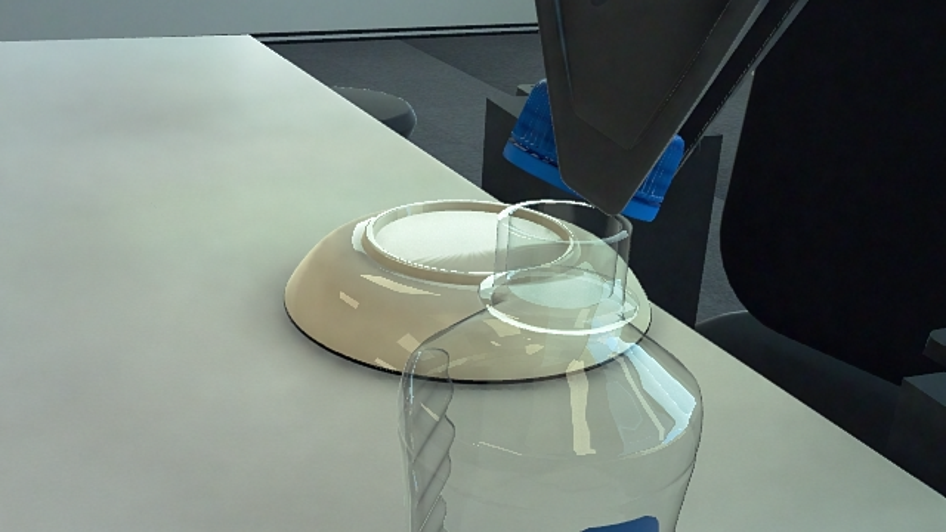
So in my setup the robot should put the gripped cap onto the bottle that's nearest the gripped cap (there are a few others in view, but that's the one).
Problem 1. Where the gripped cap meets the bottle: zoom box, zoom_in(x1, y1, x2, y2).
zoom_in(430, 110, 670, 350)
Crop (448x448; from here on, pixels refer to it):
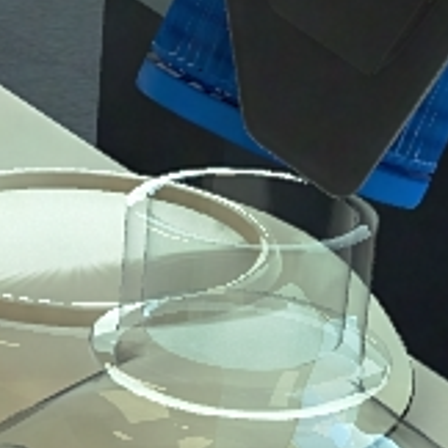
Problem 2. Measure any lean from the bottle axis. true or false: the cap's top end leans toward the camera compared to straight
false
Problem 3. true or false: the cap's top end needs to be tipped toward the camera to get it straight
true
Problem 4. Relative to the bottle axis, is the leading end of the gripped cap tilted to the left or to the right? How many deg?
19° left
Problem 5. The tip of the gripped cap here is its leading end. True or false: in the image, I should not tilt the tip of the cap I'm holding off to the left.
True
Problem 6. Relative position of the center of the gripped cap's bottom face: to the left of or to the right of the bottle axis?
right
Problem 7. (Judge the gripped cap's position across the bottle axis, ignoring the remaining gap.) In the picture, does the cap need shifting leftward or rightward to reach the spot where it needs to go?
It needs shifting leftward.
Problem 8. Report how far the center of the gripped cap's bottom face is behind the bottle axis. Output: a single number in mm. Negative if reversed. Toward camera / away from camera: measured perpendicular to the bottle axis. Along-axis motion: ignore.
0
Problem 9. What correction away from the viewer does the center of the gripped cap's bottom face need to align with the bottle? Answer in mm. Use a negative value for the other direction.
0
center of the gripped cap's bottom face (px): [275, 143]
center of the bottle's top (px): [252, 206]
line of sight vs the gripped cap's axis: 84°
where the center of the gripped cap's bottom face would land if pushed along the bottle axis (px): [269, 209]
